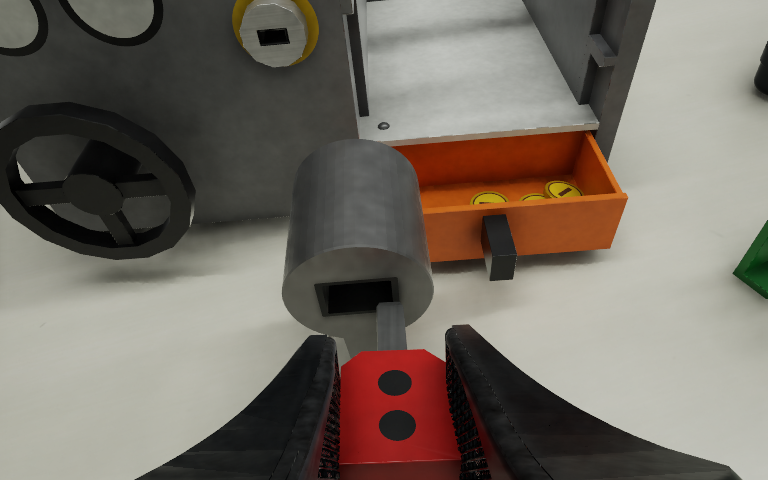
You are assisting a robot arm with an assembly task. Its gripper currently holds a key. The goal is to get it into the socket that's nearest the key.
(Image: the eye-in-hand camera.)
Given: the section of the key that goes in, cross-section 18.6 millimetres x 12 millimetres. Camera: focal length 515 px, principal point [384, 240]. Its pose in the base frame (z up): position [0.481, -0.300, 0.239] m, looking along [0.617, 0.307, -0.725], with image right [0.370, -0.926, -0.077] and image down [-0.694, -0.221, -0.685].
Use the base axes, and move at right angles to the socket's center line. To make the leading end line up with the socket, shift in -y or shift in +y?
+y
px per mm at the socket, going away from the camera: 2.0
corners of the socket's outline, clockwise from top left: [321, 286], [390, 280], [393, 308], [328, 313]
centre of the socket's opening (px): [358, 297]

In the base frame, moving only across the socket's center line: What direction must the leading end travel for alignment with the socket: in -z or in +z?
+z

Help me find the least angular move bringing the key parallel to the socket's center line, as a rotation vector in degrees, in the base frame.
[6, -13, 0]

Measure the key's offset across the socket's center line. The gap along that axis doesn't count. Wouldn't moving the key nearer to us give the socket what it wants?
Yes

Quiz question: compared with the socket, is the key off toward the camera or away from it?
Away from it

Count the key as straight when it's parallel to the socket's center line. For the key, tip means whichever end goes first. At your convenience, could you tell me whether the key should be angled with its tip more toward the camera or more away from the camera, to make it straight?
Toward
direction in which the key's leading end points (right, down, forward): [-0.03, -0.53, 0.85]
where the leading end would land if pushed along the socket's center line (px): [389, 299]

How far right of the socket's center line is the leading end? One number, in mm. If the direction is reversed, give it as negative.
+9.2

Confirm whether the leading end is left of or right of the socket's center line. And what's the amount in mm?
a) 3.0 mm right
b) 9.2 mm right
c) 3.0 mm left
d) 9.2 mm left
b

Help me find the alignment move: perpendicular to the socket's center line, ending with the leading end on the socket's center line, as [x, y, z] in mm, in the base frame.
[-3.8, 8.3, 2.1]
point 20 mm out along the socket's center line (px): [359, 355]
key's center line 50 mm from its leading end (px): [397, 446]
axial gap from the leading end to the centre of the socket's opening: 1.5 mm
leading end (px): [389, 303]
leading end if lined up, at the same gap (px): [358, 301]

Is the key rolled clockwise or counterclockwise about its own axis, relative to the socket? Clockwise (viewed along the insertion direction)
clockwise

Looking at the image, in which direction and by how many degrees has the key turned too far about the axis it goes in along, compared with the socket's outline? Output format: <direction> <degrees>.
clockwise 3
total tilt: 15 deg
